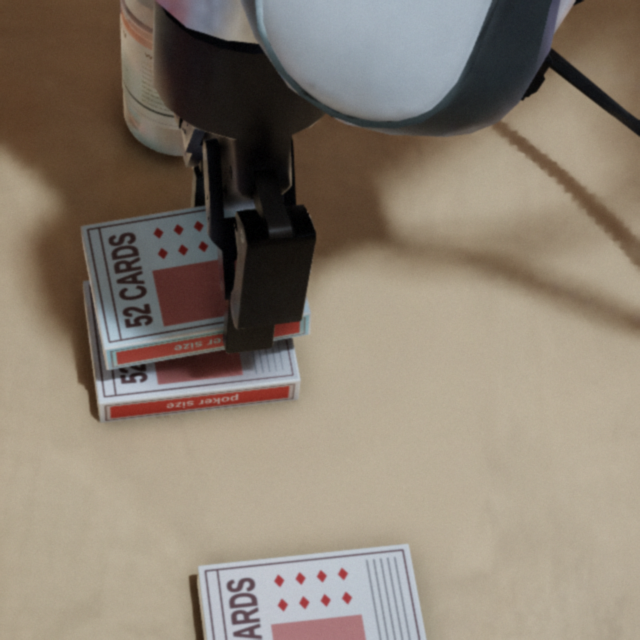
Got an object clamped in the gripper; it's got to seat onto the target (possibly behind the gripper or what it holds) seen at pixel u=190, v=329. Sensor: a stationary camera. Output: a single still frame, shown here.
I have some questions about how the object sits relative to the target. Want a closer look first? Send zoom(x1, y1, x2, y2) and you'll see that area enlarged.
zoom(0, 180, 350, 530)
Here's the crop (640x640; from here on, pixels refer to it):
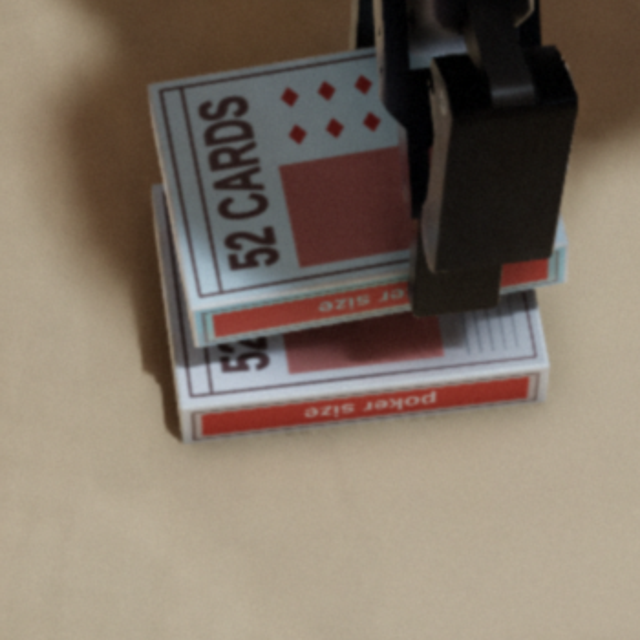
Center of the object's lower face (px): (357, 203)
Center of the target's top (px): (348, 273)
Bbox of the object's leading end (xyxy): [152, 64, 567, 349]
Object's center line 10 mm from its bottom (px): (356, 180)
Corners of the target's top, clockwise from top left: (149, 182), (509, 144), (552, 367), (178, 410)
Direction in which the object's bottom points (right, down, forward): [-0.02, 0.53, 0.85]
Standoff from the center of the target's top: 20.5 mm
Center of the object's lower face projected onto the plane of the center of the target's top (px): (356, 248)
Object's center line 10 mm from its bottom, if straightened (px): (358, 180)
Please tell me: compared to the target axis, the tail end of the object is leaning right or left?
Left
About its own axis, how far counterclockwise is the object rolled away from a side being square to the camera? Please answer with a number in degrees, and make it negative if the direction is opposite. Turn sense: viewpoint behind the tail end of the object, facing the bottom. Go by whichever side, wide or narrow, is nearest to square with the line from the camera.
+8
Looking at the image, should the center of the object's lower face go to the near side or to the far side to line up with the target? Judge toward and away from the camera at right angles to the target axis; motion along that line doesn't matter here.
Near side
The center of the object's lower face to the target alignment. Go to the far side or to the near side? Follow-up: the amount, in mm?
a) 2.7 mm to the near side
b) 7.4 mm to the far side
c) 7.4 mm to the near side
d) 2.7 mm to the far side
c
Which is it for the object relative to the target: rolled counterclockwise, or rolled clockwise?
Counterclockwise
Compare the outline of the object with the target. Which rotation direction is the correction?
Clockwise
